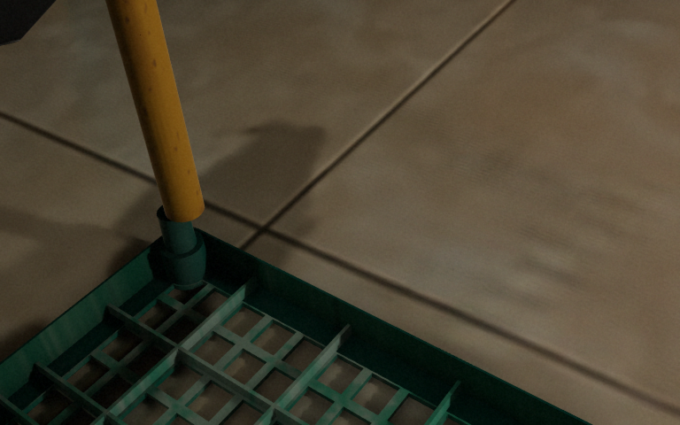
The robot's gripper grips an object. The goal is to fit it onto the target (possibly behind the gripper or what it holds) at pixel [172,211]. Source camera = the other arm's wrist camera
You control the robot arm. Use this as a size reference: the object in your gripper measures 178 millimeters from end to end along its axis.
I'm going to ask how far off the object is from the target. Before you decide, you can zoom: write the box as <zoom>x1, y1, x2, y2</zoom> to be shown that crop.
<zoom>110, 110, 270, 270</zoom>
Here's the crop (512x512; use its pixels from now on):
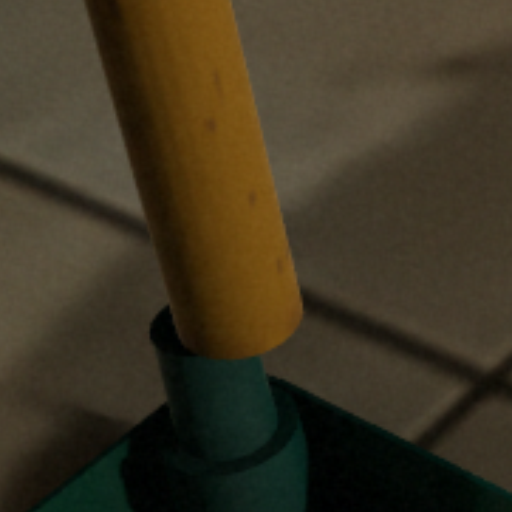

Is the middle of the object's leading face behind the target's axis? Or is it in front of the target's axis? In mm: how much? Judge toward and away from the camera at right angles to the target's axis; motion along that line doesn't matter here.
in front, 4.7 mm

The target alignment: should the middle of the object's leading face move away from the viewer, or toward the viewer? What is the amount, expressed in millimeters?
away, 4.7 mm
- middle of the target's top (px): (198, 323)
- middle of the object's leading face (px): (240, 318)
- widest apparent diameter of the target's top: 101 px
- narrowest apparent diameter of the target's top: 61 px
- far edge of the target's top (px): (191, 294)
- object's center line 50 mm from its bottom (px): (170, 50)
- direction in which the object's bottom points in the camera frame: [0.07, 0.76, 0.65]
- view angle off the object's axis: 52°
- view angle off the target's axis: 52°
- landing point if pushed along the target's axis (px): (243, 331)
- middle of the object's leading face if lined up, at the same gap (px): (195, 311)
